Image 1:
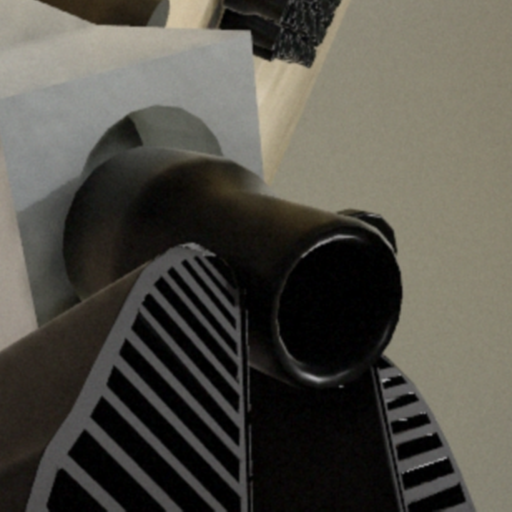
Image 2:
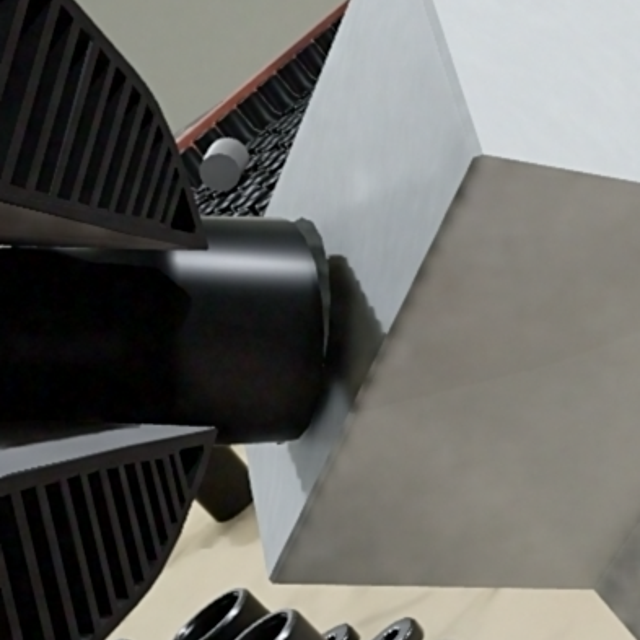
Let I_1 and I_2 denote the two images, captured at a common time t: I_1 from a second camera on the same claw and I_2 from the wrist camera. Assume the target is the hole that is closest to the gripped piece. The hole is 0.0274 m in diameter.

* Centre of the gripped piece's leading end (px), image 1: (147, 237)

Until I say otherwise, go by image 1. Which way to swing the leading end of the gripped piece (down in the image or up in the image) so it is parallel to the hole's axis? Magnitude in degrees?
0 deg
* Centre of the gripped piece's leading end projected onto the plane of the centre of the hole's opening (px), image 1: (137, 234)

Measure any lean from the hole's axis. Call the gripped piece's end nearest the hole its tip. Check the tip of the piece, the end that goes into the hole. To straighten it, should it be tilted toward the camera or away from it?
Toward the camera
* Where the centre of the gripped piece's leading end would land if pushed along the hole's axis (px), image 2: (304, 332)
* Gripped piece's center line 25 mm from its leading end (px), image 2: (54, 335)
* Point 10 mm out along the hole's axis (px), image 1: (198, 213)

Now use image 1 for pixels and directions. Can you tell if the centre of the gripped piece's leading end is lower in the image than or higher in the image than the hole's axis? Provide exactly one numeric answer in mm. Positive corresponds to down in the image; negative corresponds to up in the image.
+5.5

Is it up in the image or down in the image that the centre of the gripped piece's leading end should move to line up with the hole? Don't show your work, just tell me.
Up
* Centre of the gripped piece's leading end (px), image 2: (284, 330)
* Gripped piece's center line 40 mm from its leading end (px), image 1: (331, 305)
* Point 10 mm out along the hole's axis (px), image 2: (205, 321)
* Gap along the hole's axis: 2.5 mm
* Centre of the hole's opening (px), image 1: (155, 200)
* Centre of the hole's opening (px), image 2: (289, 330)

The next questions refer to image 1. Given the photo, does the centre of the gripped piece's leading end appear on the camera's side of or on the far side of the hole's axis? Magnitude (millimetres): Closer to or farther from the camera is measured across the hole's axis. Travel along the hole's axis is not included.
Camera's side, 1.3 mm

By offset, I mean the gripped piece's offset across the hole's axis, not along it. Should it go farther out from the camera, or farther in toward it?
Farther out from the camera, 1.3 mm.
